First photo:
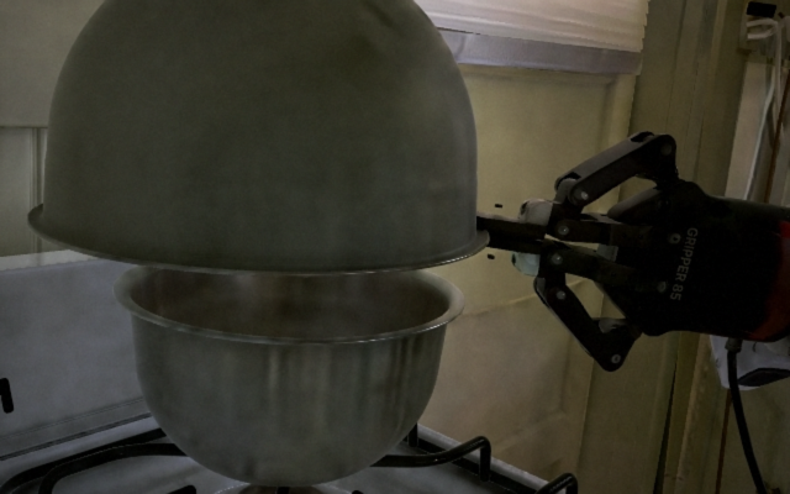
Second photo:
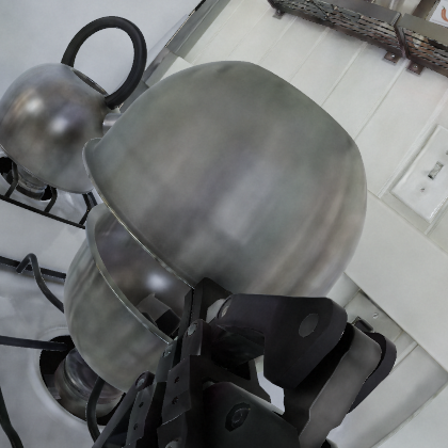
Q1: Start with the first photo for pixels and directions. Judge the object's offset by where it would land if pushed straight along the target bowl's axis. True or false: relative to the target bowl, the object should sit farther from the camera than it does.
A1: True
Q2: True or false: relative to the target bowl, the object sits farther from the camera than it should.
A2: False
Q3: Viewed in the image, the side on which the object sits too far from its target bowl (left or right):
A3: Left
